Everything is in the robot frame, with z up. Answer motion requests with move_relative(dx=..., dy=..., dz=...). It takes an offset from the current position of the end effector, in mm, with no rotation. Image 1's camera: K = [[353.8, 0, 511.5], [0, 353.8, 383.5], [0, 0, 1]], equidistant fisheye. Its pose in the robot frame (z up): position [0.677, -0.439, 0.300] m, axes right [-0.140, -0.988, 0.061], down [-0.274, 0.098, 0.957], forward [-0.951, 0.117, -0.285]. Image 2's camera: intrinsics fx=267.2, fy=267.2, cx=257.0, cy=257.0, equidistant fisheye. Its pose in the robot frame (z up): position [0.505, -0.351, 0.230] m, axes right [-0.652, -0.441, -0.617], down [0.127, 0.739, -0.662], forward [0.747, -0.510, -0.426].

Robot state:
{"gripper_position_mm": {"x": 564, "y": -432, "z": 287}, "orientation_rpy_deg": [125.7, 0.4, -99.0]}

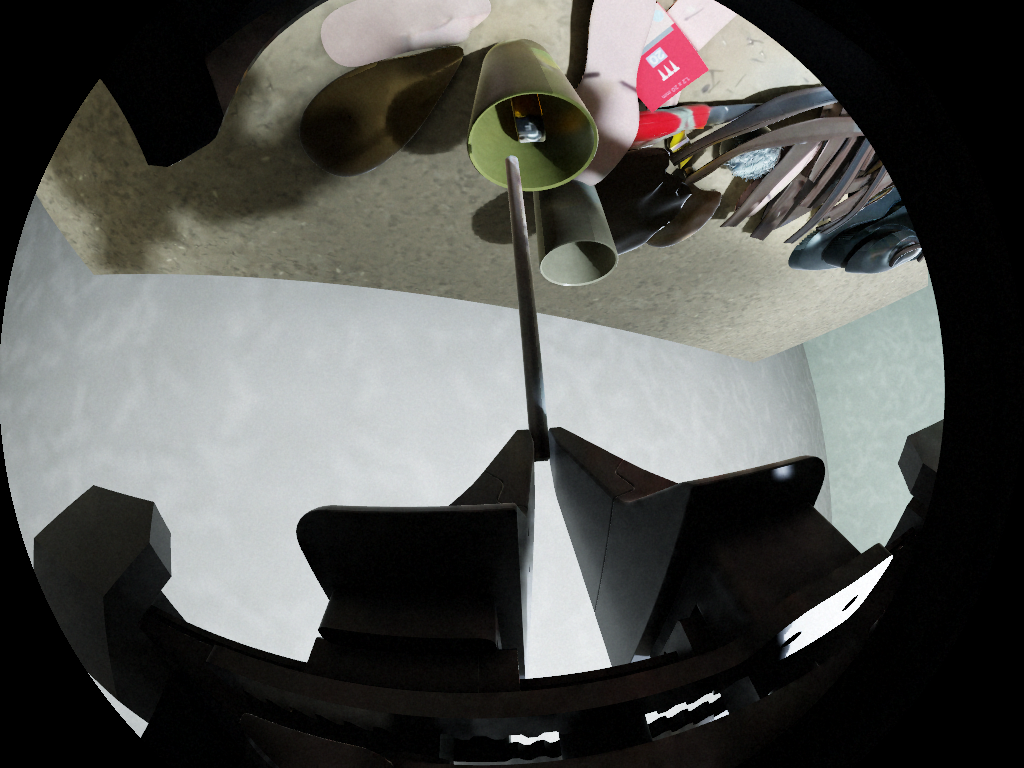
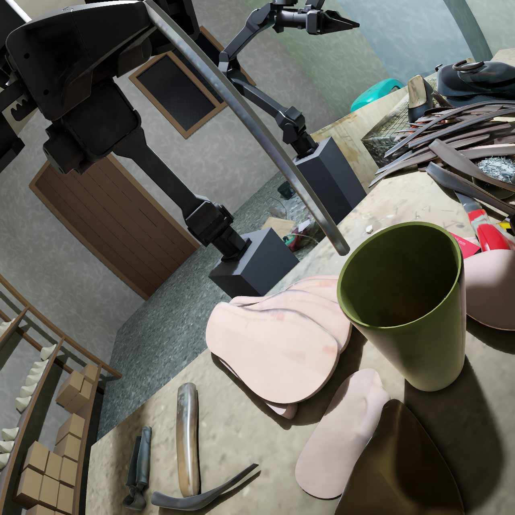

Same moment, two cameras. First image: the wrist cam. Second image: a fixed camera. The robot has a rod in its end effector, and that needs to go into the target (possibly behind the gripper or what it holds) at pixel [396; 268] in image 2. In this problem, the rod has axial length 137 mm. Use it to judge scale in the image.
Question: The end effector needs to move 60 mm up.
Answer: move_relative(dx=0, dy=0, dz=60)
